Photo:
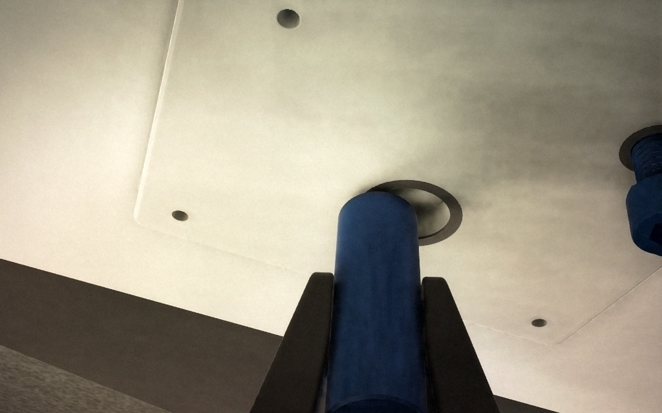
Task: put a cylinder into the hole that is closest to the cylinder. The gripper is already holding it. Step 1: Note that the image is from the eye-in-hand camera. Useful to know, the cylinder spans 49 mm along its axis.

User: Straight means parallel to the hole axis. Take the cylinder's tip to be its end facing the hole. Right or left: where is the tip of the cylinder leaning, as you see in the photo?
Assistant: left
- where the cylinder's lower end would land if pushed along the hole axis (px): (378, 210)
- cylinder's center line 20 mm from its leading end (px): (377, 291)
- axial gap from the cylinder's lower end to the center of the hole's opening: 2.6 mm
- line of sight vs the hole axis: 51°
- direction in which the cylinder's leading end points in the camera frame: [0.05, -0.65, 0.76]
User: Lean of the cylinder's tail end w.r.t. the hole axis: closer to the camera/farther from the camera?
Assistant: closer
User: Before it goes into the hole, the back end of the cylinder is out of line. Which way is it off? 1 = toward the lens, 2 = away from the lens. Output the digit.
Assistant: 1
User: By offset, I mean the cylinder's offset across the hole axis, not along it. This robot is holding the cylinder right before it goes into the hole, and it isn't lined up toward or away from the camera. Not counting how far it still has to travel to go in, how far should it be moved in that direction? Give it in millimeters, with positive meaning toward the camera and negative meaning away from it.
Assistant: -0.6 mm
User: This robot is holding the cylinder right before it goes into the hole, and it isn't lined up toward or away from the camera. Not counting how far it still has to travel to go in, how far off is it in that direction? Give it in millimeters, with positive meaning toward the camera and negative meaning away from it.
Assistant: +0.6 mm
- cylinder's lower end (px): (377, 220)
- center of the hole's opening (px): (408, 215)
